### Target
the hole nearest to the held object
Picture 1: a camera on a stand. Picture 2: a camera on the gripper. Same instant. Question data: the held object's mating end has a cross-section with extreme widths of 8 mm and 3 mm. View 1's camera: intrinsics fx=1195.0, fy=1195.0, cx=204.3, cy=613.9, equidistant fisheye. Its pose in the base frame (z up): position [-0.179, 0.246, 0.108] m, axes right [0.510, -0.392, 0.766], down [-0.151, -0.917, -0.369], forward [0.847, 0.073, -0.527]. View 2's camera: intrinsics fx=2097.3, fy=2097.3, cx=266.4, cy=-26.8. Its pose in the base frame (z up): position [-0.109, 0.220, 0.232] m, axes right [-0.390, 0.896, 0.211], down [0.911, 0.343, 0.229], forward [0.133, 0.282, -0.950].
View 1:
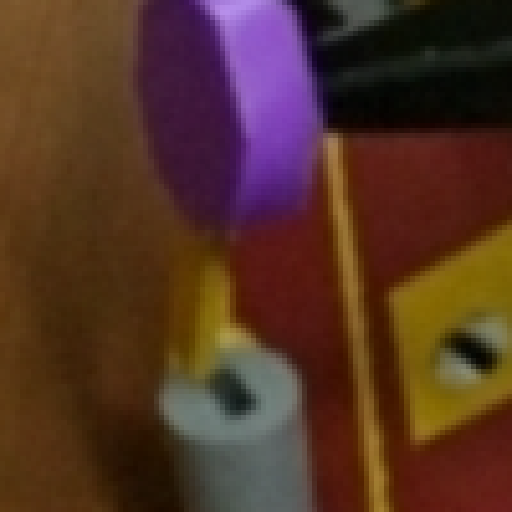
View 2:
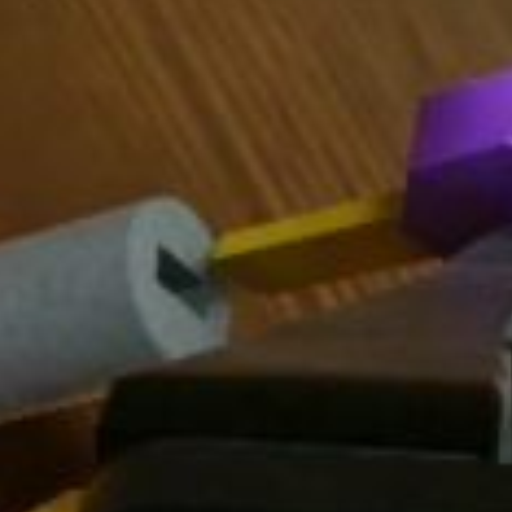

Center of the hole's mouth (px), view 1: [229, 391]
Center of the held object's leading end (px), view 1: [188, 369]
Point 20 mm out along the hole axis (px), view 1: [206, 261]
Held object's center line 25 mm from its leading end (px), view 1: [206, 216]
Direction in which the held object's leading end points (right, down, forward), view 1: [-0.09, 0.51, 0.86]
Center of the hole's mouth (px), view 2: [182, 283]
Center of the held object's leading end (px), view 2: [226, 271]
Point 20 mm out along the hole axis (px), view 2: [362, 233]
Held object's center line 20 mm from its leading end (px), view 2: [377, 234]
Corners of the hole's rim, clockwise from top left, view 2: [158, 242], [209, 285], [206, 322], [154, 280]
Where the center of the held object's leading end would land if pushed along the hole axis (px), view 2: [209, 275]
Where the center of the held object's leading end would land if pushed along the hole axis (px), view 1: [190, 380]

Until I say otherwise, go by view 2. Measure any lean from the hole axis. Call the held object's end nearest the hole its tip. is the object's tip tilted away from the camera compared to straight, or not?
yes

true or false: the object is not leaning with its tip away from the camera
false

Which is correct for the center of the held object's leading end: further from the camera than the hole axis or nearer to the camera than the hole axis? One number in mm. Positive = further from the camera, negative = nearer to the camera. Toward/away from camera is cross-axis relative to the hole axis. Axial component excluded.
5

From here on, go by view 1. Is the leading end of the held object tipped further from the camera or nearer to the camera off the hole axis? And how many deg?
Further, 8°
